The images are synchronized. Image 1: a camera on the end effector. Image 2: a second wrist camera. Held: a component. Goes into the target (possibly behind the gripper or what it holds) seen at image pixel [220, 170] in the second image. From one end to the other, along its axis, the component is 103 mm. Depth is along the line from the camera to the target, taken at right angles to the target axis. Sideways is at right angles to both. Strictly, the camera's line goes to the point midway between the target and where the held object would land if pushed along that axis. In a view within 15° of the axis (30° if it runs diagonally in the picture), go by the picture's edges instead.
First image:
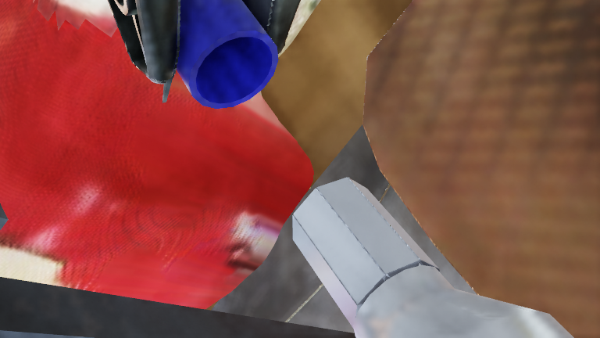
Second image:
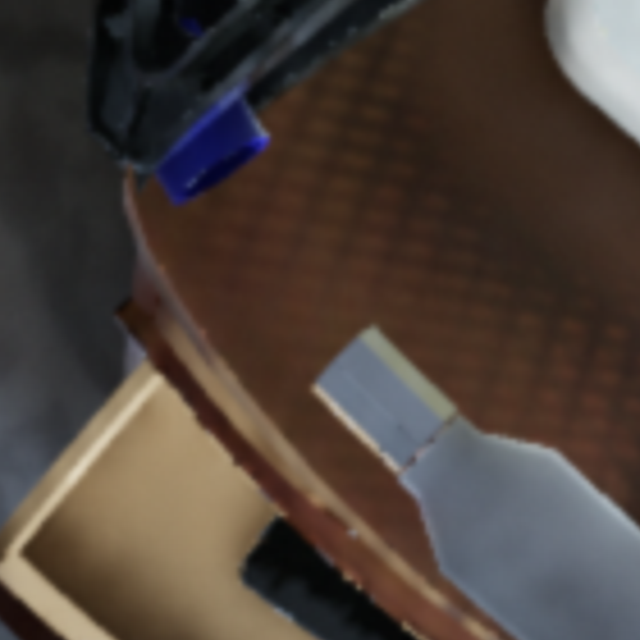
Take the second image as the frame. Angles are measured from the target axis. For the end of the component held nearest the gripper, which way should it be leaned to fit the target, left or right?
left

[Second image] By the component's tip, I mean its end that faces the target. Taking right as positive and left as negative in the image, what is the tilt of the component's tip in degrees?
-9.8°

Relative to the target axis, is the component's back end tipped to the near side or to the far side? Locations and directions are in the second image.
Near side

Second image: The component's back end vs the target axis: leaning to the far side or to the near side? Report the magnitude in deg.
10.1 deg to the near side

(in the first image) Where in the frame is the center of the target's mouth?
x=234, y=71

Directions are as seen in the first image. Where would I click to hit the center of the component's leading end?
x=330, y=214

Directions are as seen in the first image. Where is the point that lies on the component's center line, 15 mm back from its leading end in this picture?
x=384, y=282

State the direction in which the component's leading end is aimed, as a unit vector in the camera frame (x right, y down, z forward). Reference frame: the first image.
[-0.45, -0.56, 0.69]

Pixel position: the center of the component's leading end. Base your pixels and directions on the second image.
x=343, y=357

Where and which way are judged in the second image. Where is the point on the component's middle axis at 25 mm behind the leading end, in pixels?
x=460, y=471

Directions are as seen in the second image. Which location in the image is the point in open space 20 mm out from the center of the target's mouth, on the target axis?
x=291, y=279

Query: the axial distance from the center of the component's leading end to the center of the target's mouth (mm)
34.2

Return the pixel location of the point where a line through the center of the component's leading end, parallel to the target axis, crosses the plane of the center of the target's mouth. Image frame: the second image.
x=219, y=171

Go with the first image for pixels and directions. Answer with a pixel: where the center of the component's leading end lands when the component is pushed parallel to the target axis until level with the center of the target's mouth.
x=235, y=72

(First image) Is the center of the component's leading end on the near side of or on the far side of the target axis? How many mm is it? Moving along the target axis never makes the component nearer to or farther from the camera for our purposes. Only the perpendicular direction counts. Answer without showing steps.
0.3 mm to the far side
